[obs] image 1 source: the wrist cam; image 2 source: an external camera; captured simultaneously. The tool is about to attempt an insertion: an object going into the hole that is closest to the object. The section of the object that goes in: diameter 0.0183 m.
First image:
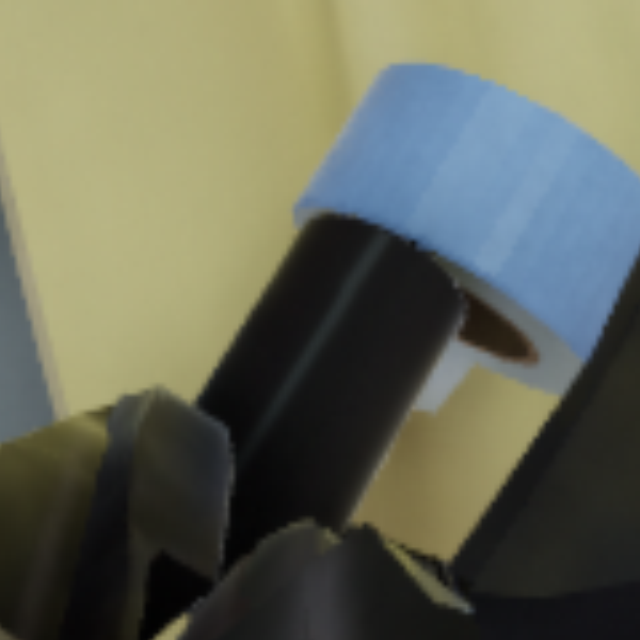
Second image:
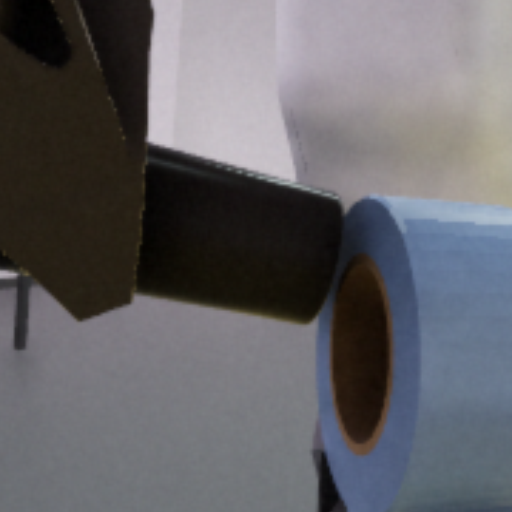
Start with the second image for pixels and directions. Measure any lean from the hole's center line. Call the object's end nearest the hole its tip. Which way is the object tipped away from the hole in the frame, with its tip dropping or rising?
dropping
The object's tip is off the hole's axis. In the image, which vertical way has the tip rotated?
Down
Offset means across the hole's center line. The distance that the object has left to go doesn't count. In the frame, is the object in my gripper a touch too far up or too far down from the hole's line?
up
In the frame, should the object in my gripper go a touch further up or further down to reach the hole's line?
down
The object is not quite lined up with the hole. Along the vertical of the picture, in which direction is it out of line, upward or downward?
Upward
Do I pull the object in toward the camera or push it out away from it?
Pull it in toward the camera, 8.5 mm.
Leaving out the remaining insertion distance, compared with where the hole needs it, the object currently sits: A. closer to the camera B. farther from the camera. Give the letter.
B
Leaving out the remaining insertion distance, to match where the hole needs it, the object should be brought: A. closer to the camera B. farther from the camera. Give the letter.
A
